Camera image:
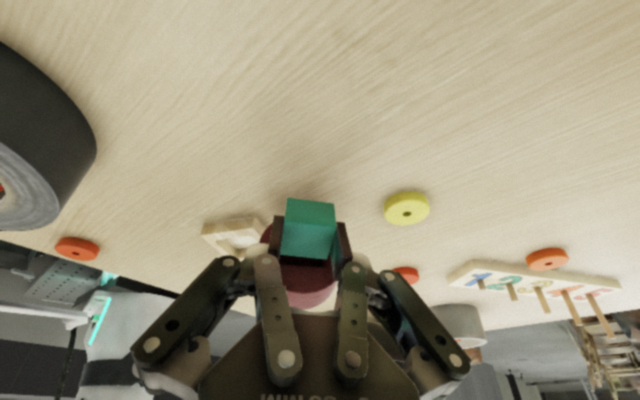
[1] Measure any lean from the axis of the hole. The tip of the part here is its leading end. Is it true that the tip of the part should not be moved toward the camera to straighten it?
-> Yes
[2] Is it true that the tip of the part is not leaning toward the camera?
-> No
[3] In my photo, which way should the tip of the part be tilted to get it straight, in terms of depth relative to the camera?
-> Away from the camera
